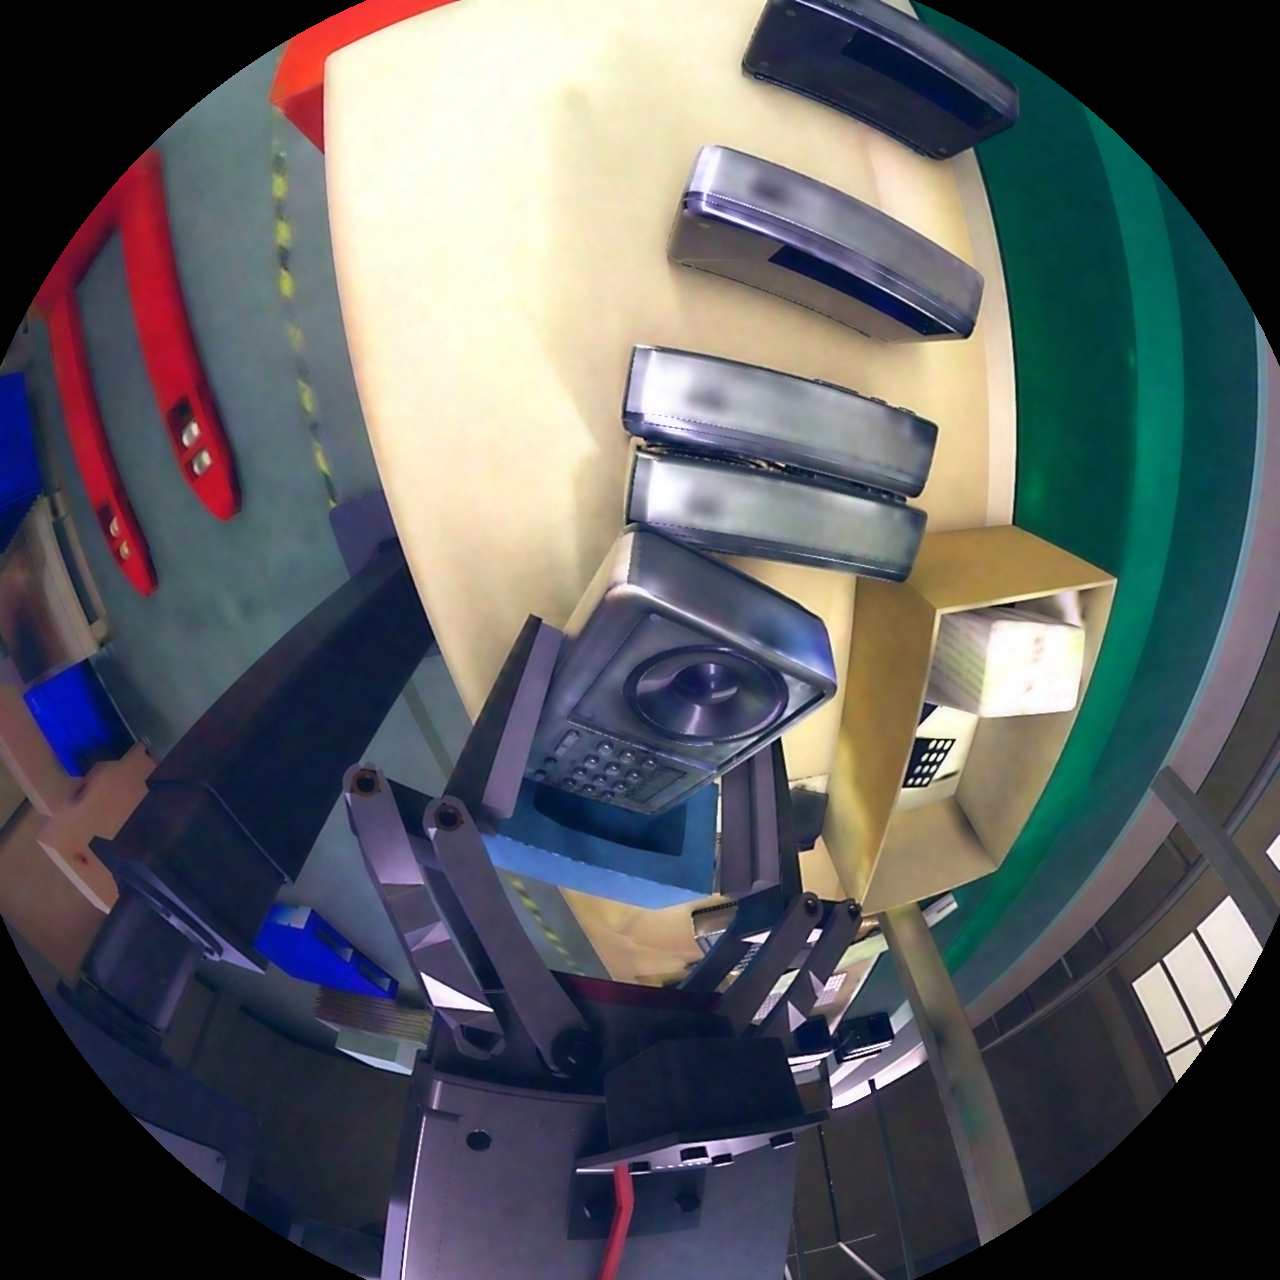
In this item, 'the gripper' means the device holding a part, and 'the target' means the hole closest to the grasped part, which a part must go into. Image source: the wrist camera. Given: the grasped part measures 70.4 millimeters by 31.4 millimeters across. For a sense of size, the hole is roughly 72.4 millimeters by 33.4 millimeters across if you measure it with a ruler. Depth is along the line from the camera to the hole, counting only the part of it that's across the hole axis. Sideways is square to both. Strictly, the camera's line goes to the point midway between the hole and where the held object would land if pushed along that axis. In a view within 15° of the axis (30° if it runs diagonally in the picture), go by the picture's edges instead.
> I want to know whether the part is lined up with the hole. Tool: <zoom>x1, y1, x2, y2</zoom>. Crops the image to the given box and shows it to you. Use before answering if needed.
<zoom>140, 390, 700, 950</zoom>
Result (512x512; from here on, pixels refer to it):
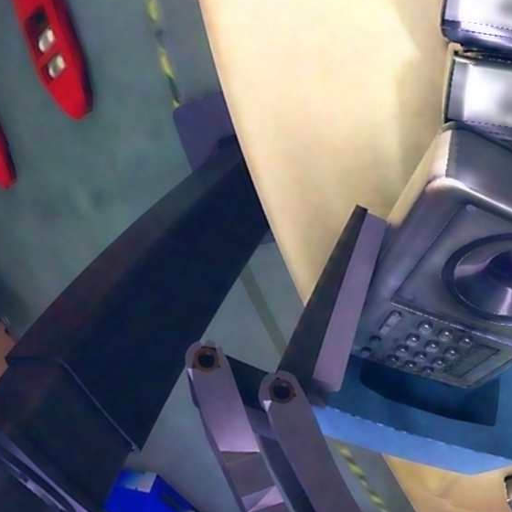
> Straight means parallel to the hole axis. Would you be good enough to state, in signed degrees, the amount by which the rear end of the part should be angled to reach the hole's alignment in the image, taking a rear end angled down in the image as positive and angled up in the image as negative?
+2°
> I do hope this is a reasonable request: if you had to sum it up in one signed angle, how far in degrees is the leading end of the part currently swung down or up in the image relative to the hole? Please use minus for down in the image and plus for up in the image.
-2°
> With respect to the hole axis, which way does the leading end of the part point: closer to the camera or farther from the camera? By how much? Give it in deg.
0 degrees
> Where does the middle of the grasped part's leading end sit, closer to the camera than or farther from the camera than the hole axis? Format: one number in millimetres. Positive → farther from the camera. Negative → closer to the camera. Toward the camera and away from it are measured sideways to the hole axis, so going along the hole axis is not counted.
-5.1
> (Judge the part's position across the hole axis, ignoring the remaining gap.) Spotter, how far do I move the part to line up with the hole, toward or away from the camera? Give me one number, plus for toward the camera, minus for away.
-5.1 mm
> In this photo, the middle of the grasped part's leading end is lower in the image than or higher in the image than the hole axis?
higher
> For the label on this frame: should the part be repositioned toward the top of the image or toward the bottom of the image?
Bottom
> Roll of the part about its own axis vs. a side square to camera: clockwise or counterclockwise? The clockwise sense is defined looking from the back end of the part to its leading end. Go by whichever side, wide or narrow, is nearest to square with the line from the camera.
counterclockwise
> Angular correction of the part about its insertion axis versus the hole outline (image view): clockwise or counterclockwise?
clockwise
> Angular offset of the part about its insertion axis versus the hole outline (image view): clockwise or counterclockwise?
counterclockwise
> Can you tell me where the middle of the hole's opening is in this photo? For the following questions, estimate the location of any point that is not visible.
[435, 380]
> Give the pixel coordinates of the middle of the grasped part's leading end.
[406, 345]
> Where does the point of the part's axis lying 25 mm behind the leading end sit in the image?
[428, 323]
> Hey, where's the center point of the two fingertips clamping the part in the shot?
[468, 254]
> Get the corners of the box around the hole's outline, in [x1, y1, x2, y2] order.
[355, 324, 501, 431]
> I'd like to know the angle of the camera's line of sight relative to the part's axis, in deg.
31
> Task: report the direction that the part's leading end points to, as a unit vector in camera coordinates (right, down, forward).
[-0.45, 0.58, 0.68]
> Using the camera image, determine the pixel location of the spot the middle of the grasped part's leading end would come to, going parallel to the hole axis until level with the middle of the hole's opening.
[400, 351]
